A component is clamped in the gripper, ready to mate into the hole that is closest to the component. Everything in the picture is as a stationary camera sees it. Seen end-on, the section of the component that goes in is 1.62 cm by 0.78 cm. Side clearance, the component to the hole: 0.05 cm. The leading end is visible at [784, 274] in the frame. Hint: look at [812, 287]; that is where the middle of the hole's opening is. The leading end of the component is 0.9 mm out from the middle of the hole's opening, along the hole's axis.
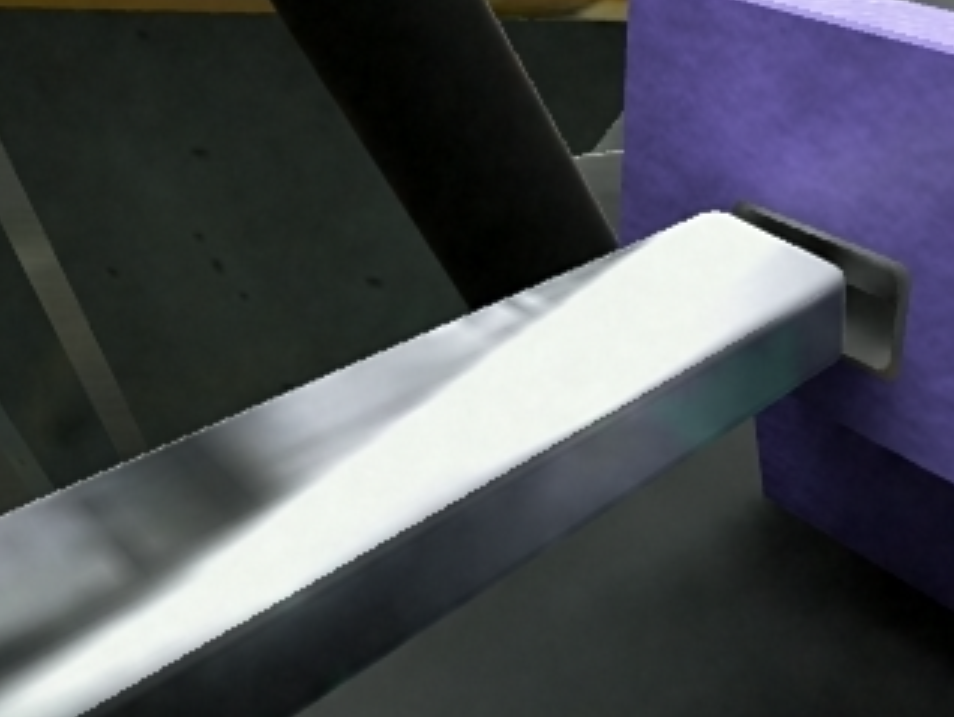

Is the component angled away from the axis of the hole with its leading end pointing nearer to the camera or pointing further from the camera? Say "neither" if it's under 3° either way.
nearer

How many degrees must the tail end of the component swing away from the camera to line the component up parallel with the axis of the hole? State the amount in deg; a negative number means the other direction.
-4

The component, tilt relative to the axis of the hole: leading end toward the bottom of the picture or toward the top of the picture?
up

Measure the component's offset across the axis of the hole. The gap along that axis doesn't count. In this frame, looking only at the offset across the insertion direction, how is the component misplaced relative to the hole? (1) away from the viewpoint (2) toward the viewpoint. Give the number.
1

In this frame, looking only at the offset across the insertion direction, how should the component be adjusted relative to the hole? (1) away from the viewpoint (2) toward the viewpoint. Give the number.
2

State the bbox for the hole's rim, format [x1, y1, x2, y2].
[734, 205, 901, 374]

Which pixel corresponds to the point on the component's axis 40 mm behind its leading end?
[245, 557]

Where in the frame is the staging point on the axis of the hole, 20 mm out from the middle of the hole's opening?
[603, 361]

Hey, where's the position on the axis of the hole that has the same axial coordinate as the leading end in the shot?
[805, 289]

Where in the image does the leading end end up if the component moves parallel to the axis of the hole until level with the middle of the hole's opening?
[791, 271]
